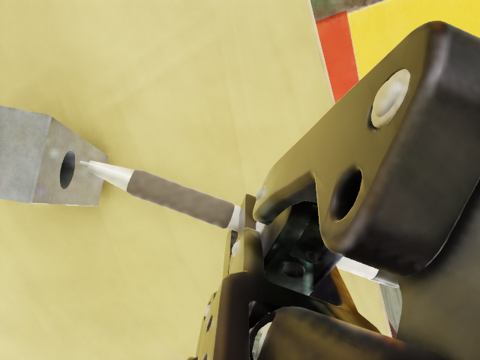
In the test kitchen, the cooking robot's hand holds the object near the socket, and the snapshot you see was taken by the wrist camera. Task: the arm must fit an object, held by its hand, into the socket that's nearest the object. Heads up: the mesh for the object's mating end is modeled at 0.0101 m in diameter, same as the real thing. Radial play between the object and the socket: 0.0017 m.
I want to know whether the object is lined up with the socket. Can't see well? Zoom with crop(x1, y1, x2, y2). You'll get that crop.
crop(40, 90, 190, 240)
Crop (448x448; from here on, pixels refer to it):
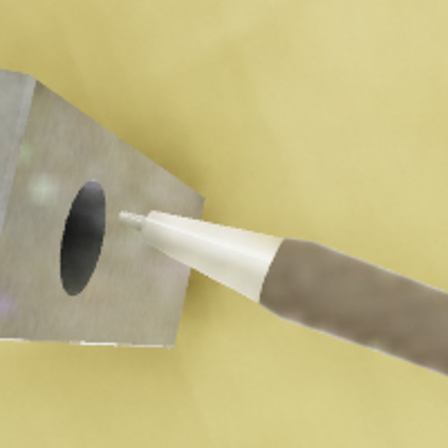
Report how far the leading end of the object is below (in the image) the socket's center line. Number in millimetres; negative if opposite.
-3.2
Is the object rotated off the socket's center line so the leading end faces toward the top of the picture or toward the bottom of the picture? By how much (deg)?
10.4° up
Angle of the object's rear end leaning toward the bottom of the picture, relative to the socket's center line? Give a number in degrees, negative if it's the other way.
+10.4
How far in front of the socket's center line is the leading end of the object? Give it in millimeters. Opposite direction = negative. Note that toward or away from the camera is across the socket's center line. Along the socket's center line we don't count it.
-4.0
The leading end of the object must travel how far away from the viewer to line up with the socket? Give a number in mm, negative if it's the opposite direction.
-4.0
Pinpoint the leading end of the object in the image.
[120, 216]
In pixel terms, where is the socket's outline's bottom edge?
[72, 296]
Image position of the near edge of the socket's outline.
[62, 235]
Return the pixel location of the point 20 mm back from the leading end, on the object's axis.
[284, 275]
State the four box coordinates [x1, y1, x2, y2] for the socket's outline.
[59, 179, 106, 296]
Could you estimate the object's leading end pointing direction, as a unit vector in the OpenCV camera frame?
[-0.93, -0.35, -0.13]
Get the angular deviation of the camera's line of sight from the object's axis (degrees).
73.7
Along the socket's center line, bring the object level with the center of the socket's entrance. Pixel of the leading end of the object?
[100, 212]
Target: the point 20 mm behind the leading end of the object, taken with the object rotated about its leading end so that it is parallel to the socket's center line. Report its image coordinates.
[292, 246]
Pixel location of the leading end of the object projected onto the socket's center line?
[104, 241]
